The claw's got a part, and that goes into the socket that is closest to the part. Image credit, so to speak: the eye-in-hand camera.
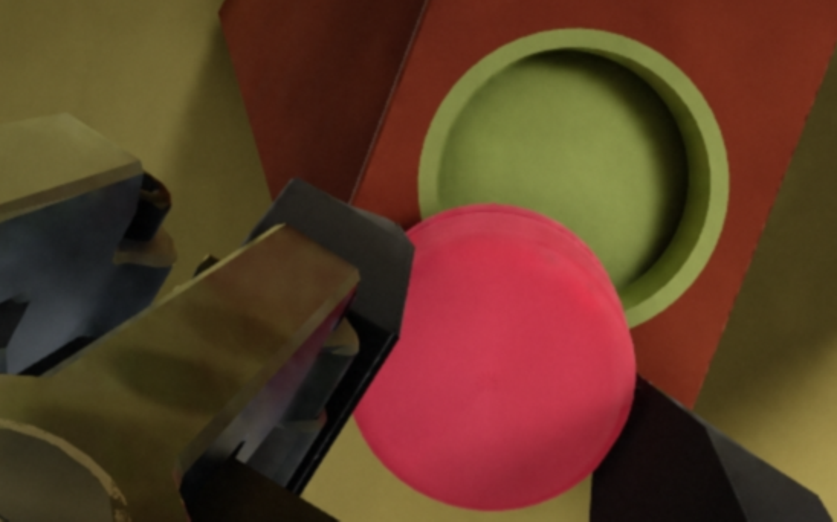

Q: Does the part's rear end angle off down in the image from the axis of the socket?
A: yes
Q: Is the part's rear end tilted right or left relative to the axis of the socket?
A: left
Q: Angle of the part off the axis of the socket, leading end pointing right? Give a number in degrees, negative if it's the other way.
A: 6.0
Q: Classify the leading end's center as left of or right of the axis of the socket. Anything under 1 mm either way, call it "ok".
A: left
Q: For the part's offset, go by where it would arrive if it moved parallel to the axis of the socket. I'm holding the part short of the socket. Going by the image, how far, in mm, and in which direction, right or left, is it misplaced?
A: 12 mm, left
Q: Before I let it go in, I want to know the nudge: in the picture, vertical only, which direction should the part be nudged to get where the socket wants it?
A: Up
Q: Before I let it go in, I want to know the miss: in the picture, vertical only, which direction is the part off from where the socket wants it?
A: Down
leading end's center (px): (489, 329)
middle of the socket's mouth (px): (574, 185)
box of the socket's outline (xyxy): [436, 47, 710, 321]
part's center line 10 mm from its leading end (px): (488, 357)
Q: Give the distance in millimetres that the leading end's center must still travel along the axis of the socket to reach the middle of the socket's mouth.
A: Hard to tell from nearly end-on: roughly 0 to 13 mm. A side view would settle it.
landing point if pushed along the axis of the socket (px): (483, 317)
